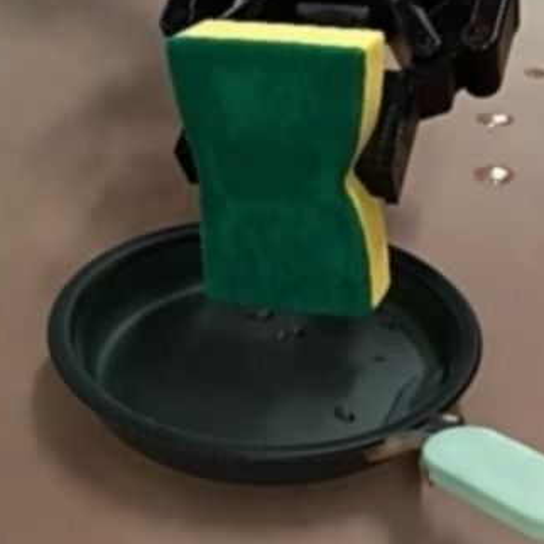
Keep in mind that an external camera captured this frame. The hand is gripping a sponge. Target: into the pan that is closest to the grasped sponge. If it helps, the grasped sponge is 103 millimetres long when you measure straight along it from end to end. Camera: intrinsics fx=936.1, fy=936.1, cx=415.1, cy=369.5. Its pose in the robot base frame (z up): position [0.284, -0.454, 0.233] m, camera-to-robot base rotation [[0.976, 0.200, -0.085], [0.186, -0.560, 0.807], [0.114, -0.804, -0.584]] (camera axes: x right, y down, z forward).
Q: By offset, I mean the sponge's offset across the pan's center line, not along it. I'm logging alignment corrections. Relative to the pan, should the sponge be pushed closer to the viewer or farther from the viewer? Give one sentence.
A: It should be pushed closer to the viewer.

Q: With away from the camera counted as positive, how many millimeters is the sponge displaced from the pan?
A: 10 mm

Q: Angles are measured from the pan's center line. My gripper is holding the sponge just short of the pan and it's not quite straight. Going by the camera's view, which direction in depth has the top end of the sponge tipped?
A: Away from the camera

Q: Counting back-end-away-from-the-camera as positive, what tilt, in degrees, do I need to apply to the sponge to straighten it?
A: -3 degrees

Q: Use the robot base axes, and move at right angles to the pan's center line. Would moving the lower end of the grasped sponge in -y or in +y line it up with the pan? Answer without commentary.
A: -y

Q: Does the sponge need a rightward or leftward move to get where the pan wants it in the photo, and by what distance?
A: Leftward, 5 mm

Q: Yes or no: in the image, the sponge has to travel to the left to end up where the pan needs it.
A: Yes

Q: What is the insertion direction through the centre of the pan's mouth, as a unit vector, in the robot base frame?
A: [0.00, 0.00, -1.00]

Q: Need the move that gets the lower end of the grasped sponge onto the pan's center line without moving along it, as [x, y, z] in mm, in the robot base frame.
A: [-2.4, -10.6, 0.0]

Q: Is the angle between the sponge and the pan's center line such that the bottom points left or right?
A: Right

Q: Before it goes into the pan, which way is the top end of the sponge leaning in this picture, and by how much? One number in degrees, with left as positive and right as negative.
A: 6°

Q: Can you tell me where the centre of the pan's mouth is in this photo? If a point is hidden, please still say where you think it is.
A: (274, 315)

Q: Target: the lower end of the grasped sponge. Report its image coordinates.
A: (288, 296)

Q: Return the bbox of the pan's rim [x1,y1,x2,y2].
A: [66, 224, 469, 443]

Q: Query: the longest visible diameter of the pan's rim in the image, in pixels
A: 403 px

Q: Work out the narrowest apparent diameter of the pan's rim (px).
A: 219 px

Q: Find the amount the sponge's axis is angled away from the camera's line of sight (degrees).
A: 61°

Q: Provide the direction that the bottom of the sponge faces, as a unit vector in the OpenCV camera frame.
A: [0.00, 0.83, 0.56]

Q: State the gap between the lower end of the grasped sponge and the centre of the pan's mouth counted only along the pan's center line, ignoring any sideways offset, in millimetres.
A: 3 mm

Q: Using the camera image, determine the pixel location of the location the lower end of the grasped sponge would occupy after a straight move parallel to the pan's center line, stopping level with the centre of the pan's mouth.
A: (288, 303)

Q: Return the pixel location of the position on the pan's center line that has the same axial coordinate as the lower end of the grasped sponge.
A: (274, 308)
